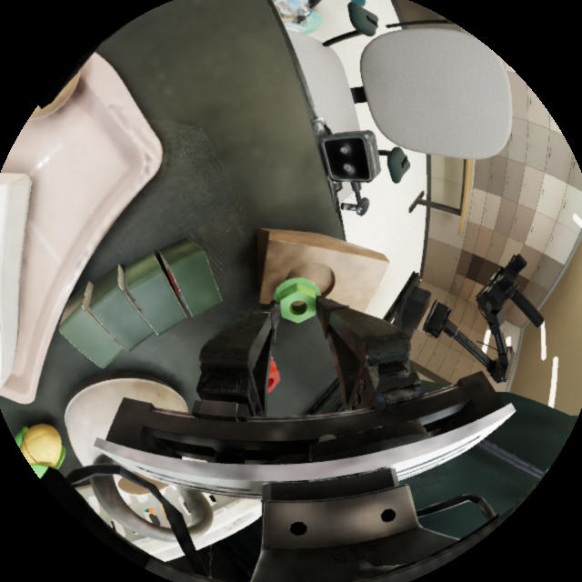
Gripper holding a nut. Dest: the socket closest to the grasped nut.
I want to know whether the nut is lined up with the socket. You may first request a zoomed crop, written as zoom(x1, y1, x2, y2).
zoom(220, 220, 360, 360)
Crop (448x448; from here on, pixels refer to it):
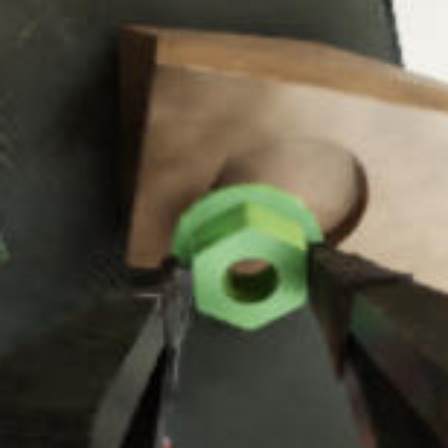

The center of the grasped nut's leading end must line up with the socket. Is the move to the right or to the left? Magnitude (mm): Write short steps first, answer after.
Leading end at x=246, y=248, socket at x=289, y=201
Gap along the axis ≈ 16.0 mm
Pushed straight in, it lands at x=242, y=206
Its miss has a component of 47.2 px to the left
Scale that way ≈ 4.05 px/mm
Offset = 47.2 / 4.05 = 11.7 mm
Answer: 11.7 mm right

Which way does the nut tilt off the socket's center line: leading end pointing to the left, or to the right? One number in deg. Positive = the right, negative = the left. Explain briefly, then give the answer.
Leading end at x=246, y=248
10 mm back along its center line: x=249, y=273
If it were straight, that would be at x=248, y=277
The difference has a component of 0.9 px to the right
At about 4.6 px/mm, that's 0.9 / 4.6 = 0.2 mm
Its rear end leans asin(0.2 / 10) = 1° that way, so its leading end points to the left
Answer: -1

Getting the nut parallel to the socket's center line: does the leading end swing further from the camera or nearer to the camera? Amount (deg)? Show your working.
Leading end at x=246, y=248
10 mm back along its center line: x=249, y=273
If it were straight, that would be at x=248, y=277
The difference has a component of 3.8 px nearer to the camera
At about 3.41 px/mm, that's 3.8 / 3.41 = 1.1 mm
Its rear end leans asin(1.1 / 10) = 6° that way, so its leading end points further from the camera
Answer: 6 degrees nearer
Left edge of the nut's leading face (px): x=171, y=258
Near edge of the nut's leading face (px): x=235, y=181
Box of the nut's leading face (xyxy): [170, 181, 321, 307]
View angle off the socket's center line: 37 degrees
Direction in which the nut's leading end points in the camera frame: [-0.04, -0.52, 0.85]
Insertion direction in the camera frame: [-0.03, -0.62, 0.79]
